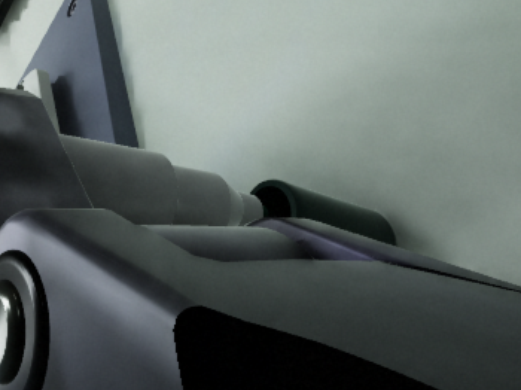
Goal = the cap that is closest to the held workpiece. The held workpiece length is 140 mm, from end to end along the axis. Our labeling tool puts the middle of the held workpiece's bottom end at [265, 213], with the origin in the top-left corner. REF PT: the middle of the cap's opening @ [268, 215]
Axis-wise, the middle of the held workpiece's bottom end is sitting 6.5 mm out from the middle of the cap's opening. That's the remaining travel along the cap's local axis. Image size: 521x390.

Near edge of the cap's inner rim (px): [290, 221]
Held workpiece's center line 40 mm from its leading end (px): [106, 190]
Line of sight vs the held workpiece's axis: 44°
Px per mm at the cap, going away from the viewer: 3.2
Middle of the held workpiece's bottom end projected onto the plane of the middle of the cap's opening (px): [287, 220]
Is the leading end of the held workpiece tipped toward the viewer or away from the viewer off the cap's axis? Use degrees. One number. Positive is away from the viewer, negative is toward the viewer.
3
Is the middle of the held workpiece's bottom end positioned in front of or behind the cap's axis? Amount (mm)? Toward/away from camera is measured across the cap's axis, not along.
In front, 6 mm
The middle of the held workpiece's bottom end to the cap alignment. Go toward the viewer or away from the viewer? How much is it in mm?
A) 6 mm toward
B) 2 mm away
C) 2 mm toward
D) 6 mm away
D
